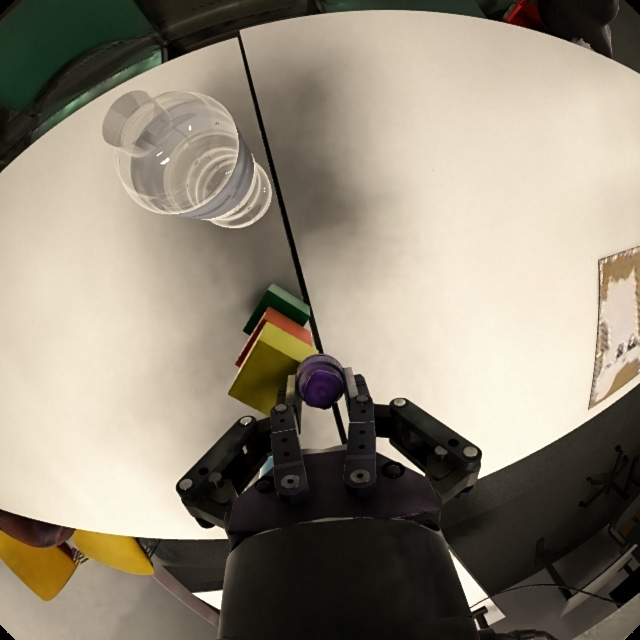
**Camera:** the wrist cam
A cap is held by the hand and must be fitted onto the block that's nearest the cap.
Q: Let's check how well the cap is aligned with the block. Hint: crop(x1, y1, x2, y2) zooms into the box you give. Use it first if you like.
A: crop(90, 190, 450, 550)
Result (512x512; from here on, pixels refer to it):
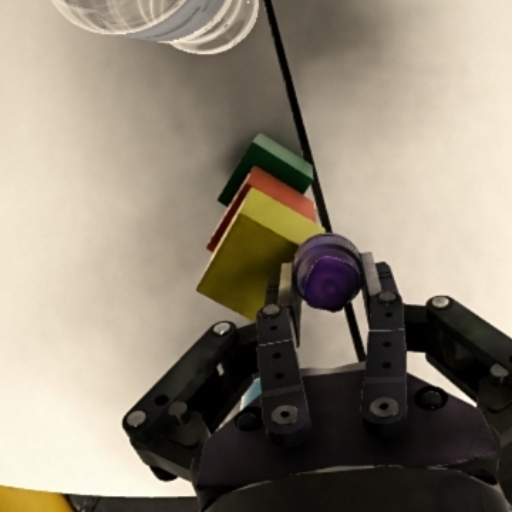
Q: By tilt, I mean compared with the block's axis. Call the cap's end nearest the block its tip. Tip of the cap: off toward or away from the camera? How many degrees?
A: Away, 4.4°
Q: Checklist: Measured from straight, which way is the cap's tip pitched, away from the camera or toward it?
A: The tip is pitched 4.4° away from the camera.
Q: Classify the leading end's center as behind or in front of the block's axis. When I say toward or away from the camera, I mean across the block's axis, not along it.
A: in front
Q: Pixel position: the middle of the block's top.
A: [260, 277]
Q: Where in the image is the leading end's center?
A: [327, 264]
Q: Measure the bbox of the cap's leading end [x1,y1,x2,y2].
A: [293, 232, 361, 295]
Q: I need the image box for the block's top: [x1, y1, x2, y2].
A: [194, 211, 330, 335]
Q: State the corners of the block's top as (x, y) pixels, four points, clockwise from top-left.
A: [239, 211], [330, 262], [279, 335], [194, 291]
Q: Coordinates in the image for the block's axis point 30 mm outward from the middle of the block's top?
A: [253, 308]
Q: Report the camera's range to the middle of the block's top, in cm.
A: 21.5 cm
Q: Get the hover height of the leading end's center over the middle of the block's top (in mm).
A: 5.5
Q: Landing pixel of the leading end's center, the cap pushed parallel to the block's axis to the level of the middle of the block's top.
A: [327, 259]
